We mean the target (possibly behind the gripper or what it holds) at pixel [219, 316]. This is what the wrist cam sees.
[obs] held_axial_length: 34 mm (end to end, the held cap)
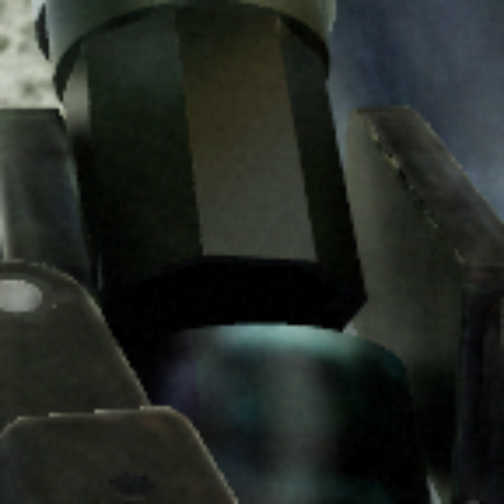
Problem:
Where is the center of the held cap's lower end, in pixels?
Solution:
[234, 390]

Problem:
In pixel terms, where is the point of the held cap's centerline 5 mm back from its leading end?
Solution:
[240, 446]

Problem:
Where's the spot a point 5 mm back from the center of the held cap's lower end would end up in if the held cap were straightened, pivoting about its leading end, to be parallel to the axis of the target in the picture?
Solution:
[241, 445]

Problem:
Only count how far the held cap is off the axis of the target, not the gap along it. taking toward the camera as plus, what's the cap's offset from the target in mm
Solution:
-5.6 mm

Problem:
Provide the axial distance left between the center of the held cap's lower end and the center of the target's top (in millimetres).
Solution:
4.6

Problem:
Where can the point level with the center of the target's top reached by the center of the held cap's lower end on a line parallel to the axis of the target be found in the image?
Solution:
[227, 341]

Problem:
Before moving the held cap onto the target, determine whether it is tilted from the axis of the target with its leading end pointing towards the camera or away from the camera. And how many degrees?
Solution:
1.4 deg towards
